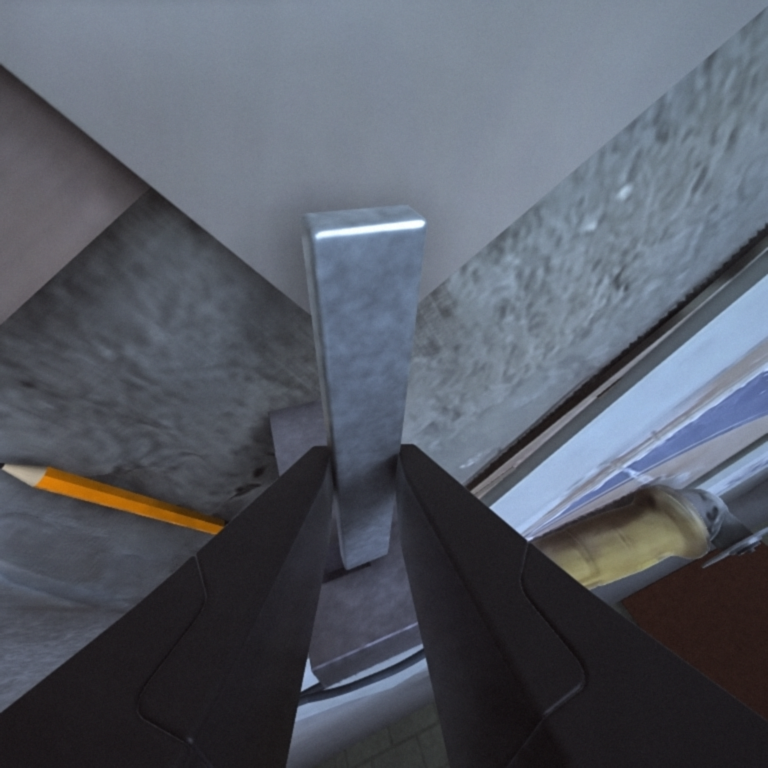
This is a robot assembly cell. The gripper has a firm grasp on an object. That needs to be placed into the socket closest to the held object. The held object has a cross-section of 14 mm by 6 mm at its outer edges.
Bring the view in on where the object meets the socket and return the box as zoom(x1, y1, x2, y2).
zoom(270, 450, 440, 620)
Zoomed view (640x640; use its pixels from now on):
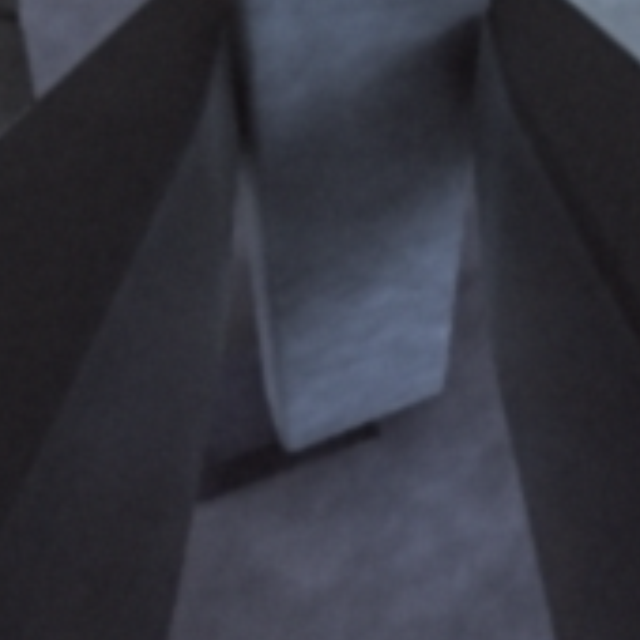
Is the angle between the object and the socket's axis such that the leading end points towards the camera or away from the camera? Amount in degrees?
away, 1 deg
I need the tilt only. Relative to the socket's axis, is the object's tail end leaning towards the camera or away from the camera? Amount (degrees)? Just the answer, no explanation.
towards, 1 deg
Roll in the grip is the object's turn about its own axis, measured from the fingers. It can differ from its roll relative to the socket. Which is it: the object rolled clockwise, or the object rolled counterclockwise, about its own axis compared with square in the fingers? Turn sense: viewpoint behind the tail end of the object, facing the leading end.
counterclockwise
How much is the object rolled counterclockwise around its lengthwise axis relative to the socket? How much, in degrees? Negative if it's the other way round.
1
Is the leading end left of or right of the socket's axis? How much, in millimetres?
right, 6.2 mm
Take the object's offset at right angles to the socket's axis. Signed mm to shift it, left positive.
6.2 mm
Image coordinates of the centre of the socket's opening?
(280, 402)
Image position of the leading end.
(355, 389)
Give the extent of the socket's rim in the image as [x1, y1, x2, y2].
[157, 306, 406, 509]
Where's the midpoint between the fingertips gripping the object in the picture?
(378, 23)
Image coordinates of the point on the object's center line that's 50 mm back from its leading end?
(354, 49)
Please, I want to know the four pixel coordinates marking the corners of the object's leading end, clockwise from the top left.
(263, 385), (420, 325), (447, 393), (284, 458)
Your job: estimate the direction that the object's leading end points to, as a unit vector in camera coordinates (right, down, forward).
[-0.04, 0.72, 0.69]
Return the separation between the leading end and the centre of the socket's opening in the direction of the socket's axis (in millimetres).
2.2 mm
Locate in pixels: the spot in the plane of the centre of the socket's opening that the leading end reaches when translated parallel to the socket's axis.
(355, 399)
